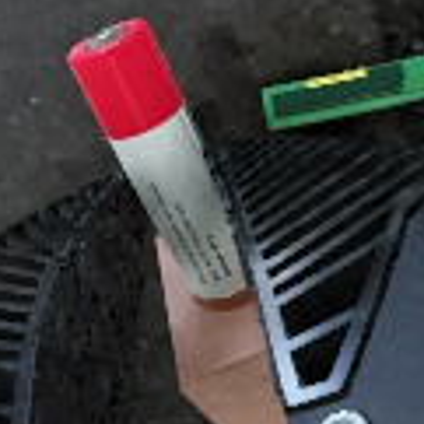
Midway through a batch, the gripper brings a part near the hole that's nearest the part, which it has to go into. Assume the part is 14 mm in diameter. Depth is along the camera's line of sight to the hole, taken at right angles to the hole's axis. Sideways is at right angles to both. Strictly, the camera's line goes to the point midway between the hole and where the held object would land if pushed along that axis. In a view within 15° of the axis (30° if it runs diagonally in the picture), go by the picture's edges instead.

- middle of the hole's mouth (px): (236, 269)
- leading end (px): (227, 274)
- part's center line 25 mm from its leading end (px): (168, 163)
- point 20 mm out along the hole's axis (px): (185, 197)
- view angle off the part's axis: 57.1°

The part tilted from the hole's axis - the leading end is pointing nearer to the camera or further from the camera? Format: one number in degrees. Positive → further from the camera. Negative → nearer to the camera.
-8.1

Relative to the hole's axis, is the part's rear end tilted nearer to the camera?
no
